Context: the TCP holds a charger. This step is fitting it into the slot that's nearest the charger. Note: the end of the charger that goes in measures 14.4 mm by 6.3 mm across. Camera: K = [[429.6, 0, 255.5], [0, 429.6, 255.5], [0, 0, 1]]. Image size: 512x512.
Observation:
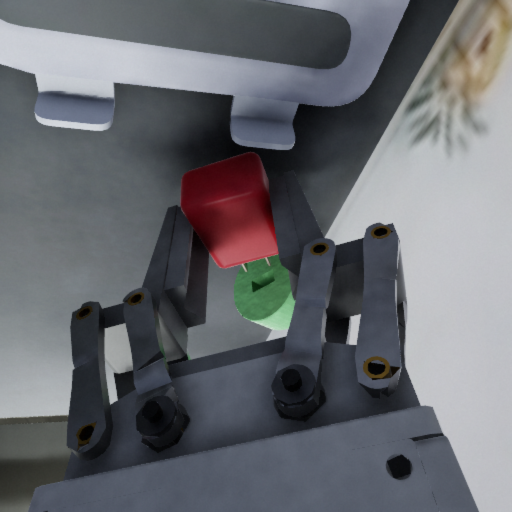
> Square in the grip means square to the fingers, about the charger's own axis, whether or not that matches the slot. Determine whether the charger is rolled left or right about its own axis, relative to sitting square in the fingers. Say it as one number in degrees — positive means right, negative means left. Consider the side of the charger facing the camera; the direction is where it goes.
-2
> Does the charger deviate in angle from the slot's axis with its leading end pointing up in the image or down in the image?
Down
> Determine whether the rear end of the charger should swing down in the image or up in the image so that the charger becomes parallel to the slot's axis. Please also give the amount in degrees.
21° down
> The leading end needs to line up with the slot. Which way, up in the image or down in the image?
Down
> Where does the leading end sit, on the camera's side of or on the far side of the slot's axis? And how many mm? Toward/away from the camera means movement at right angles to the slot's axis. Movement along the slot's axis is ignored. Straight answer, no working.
2.9 mm to the camera's side
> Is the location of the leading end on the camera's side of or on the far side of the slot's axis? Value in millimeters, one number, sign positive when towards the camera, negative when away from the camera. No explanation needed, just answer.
+2.9
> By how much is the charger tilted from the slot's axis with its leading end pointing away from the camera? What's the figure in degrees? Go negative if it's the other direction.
+15
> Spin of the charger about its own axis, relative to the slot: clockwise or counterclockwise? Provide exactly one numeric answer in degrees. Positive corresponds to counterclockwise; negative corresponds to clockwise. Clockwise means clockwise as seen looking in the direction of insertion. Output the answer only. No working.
+2
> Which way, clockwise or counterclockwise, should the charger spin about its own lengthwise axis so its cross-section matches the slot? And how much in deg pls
2° clockwise
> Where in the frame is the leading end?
(257, 264)
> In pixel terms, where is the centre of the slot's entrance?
(262, 280)
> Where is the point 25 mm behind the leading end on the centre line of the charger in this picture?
(242, 235)
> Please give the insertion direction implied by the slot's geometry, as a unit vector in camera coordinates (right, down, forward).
[0.66, 0.36, 0.66]
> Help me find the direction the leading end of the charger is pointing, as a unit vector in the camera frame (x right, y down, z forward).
[0.29, 0.57, 0.77]
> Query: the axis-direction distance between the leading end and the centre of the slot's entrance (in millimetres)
11.2
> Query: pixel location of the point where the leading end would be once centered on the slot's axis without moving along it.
(248, 273)
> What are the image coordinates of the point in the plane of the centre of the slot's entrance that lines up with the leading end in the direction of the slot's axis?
(271, 271)
